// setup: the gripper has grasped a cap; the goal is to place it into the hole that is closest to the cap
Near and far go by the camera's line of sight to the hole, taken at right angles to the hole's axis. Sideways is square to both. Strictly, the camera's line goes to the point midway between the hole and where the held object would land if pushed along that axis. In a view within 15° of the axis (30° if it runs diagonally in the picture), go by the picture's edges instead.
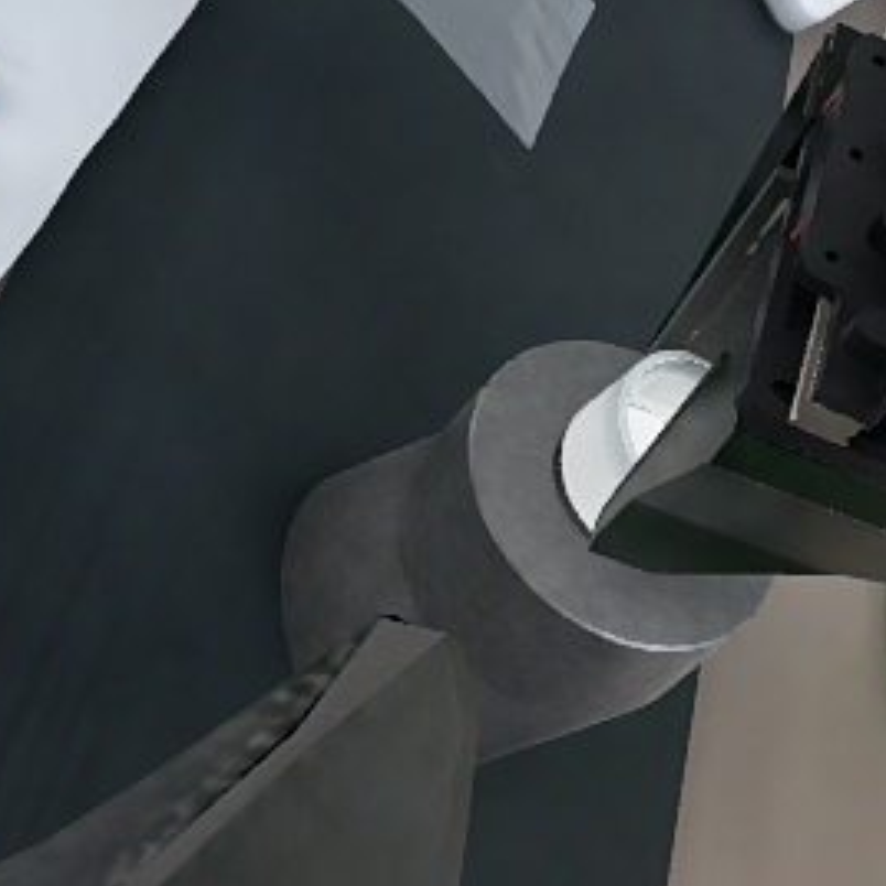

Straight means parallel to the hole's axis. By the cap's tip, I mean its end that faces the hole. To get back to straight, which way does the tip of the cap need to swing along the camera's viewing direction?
Toward the camera
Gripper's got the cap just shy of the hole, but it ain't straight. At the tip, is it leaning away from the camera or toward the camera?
Away
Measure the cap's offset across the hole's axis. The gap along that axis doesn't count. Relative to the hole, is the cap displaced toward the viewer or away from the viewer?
Toward the viewer
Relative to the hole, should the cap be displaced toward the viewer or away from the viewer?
Away from the viewer
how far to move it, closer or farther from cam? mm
farther, 6.4 mm
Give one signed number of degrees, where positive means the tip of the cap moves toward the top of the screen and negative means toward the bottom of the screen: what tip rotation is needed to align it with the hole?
-5
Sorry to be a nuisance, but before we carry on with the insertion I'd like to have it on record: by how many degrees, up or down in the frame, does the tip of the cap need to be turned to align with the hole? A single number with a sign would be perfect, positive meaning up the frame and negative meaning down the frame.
-5°
